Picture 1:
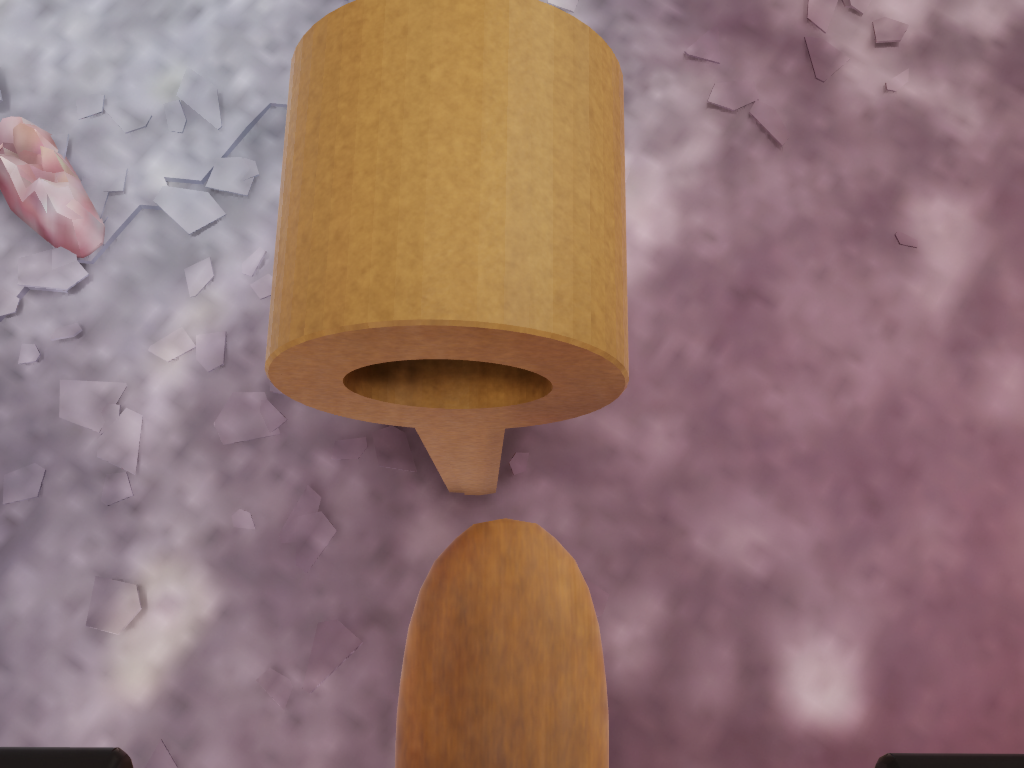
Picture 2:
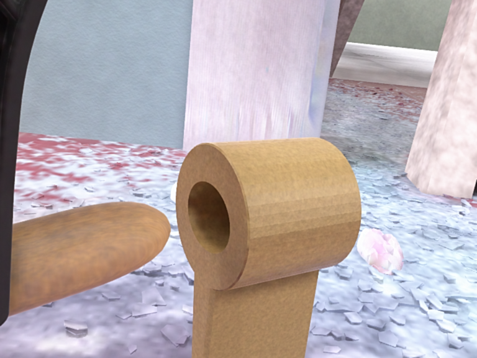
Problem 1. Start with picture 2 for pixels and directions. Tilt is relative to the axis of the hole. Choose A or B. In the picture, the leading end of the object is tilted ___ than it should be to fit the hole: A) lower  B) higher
B
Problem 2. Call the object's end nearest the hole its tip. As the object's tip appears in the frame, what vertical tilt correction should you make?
Tip tilted down
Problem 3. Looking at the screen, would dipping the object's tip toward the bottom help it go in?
Yes
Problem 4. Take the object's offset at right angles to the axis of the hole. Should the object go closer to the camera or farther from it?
Farther
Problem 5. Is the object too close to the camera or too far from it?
Too close
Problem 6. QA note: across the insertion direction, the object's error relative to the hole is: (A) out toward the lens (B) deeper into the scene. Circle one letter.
A
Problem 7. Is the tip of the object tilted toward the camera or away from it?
toward
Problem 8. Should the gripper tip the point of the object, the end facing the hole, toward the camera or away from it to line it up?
Away from it
